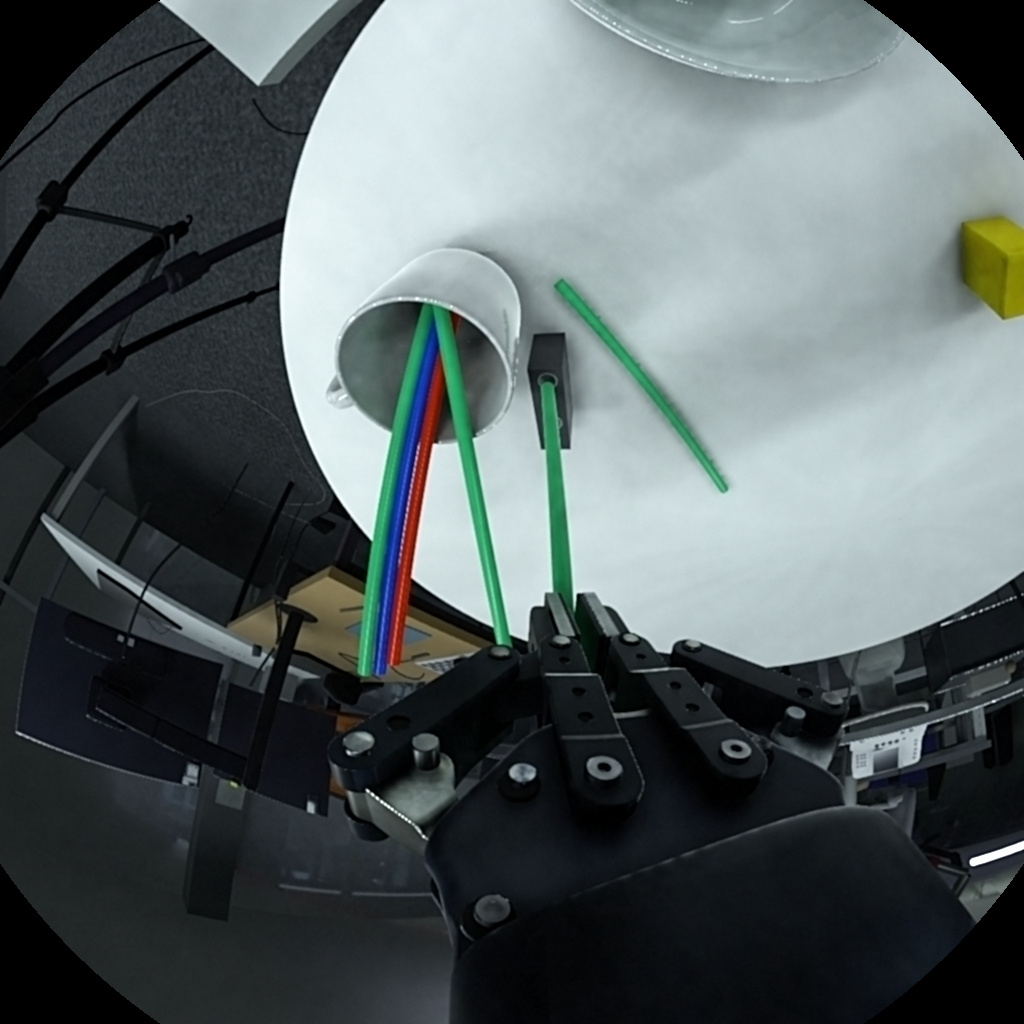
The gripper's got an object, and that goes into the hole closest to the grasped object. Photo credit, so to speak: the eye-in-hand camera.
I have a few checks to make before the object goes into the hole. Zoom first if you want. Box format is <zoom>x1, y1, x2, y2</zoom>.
<zoom>510, 350, 610, 450</zoom>
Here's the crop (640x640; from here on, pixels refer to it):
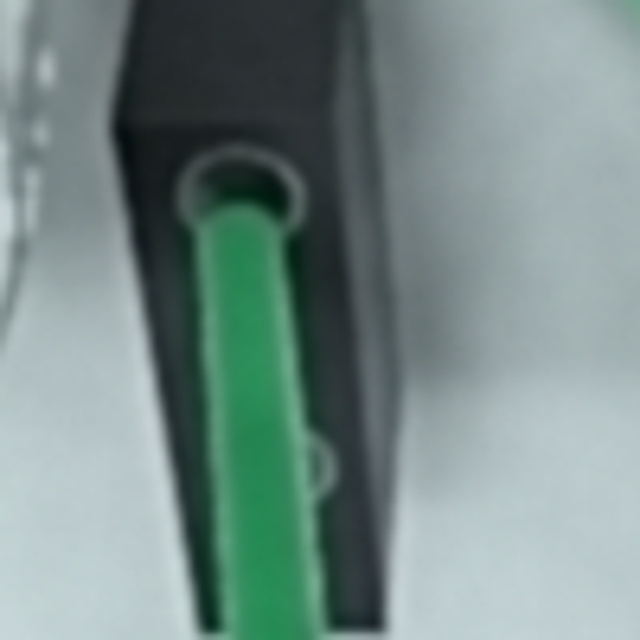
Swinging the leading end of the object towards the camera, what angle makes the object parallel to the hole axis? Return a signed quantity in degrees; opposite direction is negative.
0.5
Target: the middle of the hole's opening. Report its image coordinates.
[240, 199]
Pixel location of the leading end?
[239, 237]
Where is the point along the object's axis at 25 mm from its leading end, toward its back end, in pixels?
[253, 411]
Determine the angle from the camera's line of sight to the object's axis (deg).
38.3
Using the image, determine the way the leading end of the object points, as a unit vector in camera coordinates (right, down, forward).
[0.01, -0.82, 0.58]
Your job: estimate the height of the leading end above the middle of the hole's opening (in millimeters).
6.0
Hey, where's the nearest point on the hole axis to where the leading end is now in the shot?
[235, 237]
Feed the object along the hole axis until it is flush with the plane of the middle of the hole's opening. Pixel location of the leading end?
[243, 200]
